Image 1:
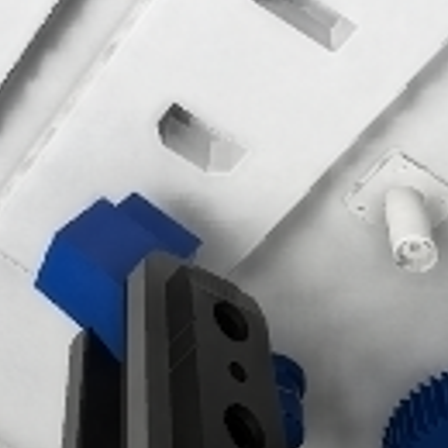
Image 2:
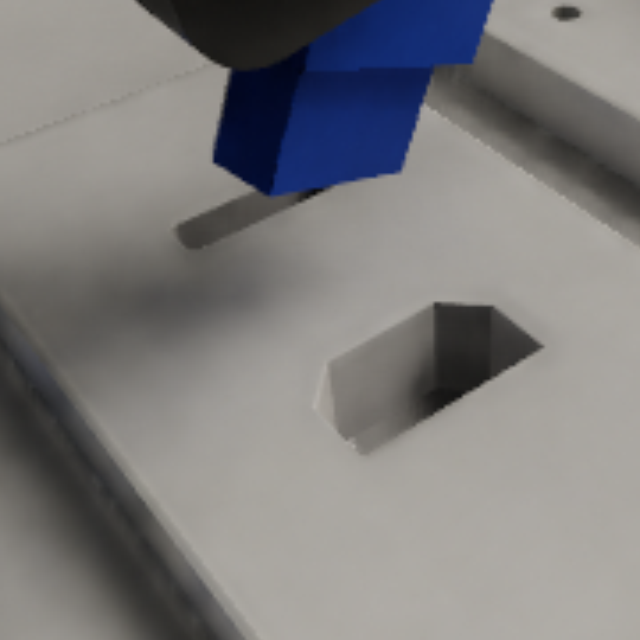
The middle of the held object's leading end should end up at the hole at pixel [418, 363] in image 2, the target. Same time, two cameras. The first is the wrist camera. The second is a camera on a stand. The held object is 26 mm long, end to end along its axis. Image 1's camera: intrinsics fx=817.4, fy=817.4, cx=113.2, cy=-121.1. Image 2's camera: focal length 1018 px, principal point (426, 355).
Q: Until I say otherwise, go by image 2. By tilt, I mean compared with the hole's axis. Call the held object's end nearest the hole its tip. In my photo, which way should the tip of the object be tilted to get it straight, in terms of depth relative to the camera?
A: Away from the camera
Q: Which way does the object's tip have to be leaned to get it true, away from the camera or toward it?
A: Away
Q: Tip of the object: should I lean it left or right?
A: Right.
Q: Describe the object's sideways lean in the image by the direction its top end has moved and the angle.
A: Right, 20°
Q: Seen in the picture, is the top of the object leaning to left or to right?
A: right
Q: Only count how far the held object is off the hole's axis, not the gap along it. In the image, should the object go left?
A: No
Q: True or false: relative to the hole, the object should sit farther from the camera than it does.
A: False
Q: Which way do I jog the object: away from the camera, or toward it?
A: toward
